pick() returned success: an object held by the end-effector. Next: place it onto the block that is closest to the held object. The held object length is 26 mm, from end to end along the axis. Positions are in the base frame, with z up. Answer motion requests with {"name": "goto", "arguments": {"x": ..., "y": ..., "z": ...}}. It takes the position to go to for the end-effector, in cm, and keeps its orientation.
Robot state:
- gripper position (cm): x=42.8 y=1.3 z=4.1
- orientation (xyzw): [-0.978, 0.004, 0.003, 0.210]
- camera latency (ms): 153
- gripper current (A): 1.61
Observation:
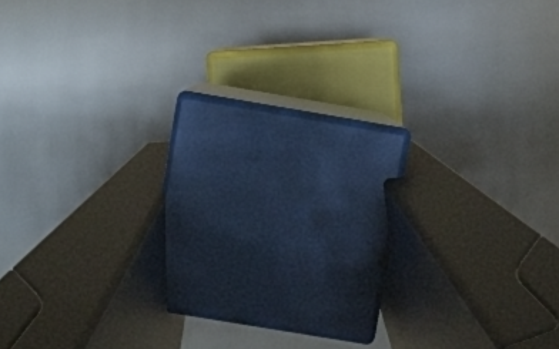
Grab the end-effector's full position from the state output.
x=42.8 y=1.3 z=4.1
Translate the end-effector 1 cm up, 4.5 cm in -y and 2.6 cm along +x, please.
{"name": "goto", "arguments": {"x": 45.4, "y": -3.2, "z": 5.1}}
